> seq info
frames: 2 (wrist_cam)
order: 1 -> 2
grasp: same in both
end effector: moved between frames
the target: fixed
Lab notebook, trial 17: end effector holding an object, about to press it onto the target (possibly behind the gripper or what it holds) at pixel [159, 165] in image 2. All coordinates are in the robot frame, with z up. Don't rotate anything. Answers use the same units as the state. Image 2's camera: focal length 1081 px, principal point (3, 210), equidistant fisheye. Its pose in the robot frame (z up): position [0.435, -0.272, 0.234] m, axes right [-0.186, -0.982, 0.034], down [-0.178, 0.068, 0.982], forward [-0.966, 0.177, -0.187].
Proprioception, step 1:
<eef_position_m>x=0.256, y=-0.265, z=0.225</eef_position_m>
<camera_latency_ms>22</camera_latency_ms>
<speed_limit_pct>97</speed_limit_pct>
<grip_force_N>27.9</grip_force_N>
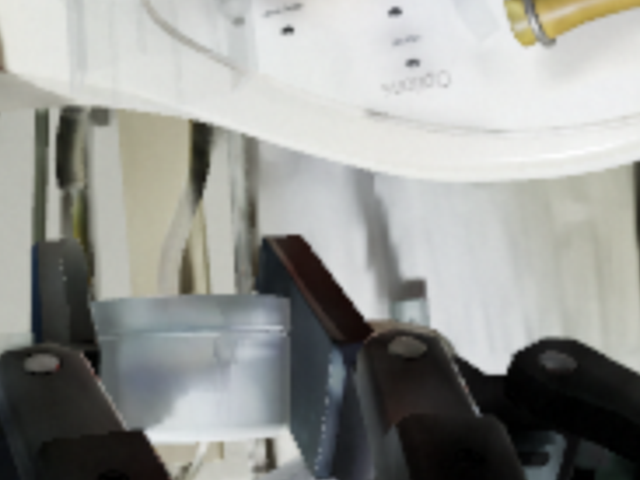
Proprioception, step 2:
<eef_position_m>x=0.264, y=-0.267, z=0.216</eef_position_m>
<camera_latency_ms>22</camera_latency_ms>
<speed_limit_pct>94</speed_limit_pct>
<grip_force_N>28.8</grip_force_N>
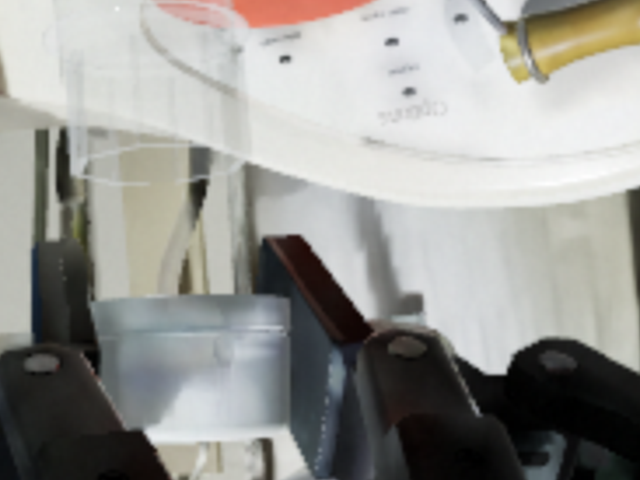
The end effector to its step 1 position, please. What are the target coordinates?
x=0.256, y=-0.265, z=0.225
